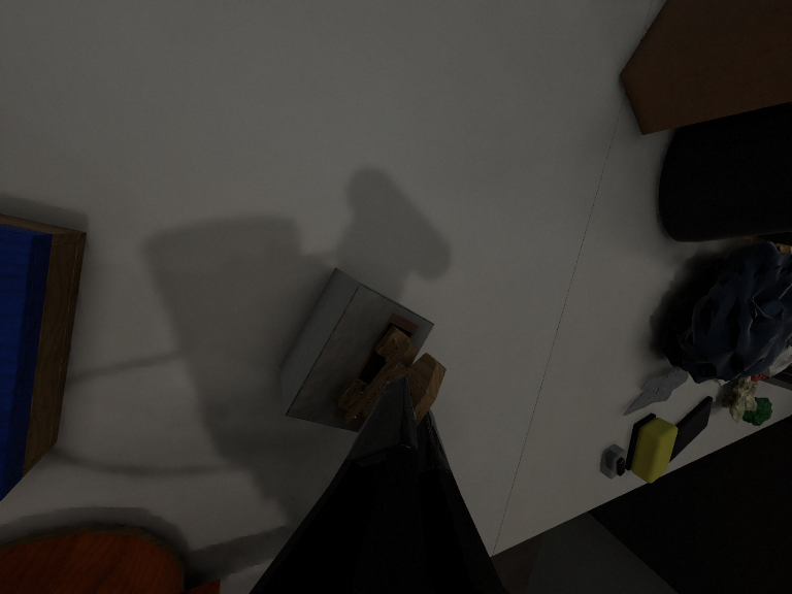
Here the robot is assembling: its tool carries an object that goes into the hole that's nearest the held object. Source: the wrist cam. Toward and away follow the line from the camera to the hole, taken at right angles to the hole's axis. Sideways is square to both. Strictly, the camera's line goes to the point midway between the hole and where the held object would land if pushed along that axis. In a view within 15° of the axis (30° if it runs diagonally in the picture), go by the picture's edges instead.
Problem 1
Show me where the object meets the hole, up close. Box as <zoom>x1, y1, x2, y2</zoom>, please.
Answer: <zoom>260, 260, 470, 470</zoom>
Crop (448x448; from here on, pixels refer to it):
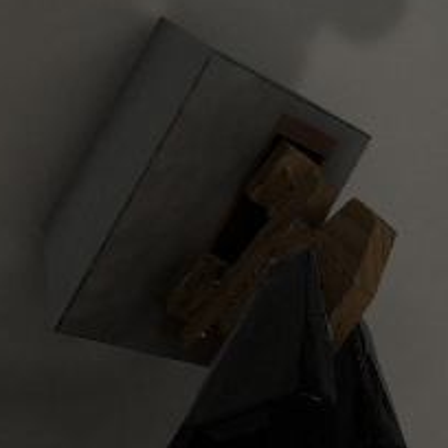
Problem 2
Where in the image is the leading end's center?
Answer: [237, 228]
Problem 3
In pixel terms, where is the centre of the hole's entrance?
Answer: [250, 234]
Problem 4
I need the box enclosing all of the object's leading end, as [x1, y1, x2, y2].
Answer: [155, 138, 314, 316]
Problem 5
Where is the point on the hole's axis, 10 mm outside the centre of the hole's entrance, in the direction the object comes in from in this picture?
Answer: [265, 255]
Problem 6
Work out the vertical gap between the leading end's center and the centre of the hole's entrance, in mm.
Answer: 3.4
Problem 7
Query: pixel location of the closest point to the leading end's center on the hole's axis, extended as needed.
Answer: [255, 241]
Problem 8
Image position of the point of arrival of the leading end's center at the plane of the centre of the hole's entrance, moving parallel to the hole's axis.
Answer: [232, 221]
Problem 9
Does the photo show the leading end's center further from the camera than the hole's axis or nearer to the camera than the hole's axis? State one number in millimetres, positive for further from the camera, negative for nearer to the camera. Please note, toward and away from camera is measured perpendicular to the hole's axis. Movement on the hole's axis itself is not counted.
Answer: -6.3
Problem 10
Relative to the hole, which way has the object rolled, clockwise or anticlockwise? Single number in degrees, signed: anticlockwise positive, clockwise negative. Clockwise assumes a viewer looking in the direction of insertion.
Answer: -9.2
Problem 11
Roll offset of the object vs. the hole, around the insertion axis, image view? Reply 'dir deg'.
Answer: cw 9.2
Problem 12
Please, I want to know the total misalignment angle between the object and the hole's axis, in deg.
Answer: 2.4
